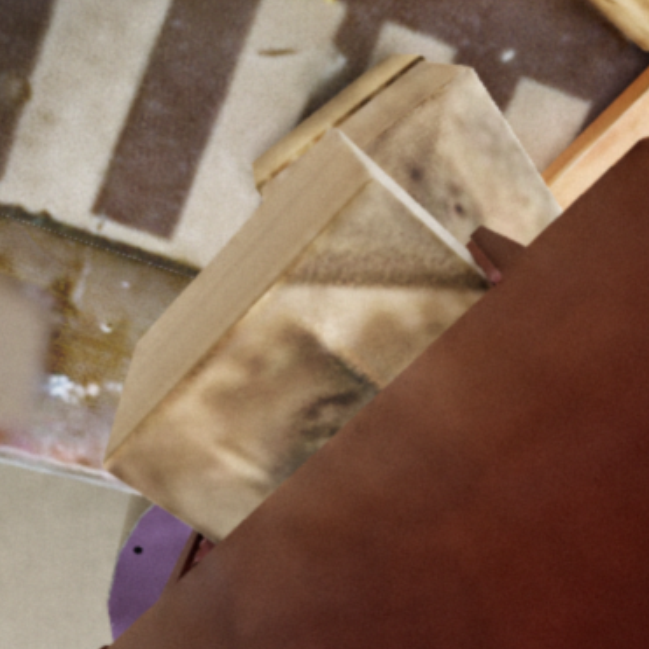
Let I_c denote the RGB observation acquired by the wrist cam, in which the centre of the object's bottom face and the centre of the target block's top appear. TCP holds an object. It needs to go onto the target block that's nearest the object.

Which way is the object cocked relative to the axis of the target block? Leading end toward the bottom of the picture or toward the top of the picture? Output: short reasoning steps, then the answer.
Leading end at (343, 336)
30 mm back along its center line: (358, 385)
If it were straight, that would be at (359, 380)
The difference has a component of 4.5 px toward the bottom of the picture
At about 3.51 px/mm, that's 4.5 / 3.51 = 1.3 mm
Its tail end leans asin(1.3 / 30) = 2° that way, so its leading end points toward the top of the picture
Answer: up
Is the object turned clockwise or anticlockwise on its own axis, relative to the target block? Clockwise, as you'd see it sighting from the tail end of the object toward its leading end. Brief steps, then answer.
Across its leading end, its midline runs from (249, 430) to (447, 232)
Matched to the target block, that would run from (232, 414) to (464, 251)
So it's rolled about 11° anticlockwise
Answer: anticlockwise
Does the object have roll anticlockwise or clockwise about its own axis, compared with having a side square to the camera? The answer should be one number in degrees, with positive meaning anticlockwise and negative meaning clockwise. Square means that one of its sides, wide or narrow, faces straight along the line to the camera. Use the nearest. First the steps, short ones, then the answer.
Across its leading end, its midline runs from (249, 430) to (447, 232)
Square to the camera, that would run from (209, 379) to (482, 292)
So it's rolled about 30° anticlockwise
Answer: +30
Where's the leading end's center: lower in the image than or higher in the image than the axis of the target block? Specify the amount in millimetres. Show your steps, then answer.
Leading end at (343, 336), target block at (436, 247)
Gap along the axis ≈ 42.9 mm
Pushed straight on, it lands at (326, 290)
Its miss has a component of 41.3 px toward the bottom of the picture
Scale that way ≈ 2.78 px/mm
Offset = 41.3 / 2.78 = 14.9 mm
Answer: lower, 14.9 mm
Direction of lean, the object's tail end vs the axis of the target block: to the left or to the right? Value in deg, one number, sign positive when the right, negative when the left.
0
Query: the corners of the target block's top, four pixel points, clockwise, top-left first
(265, 224), (471, 64), (601, 269), (407, 402)
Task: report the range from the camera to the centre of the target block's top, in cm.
26.1 cm
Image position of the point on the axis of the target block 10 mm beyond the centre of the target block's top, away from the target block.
(444, 255)
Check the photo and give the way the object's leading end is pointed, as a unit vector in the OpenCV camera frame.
[-0.04, -0.41, 0.91]
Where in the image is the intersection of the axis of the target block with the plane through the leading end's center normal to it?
(474, 287)
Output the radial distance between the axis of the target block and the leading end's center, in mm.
40.4 mm
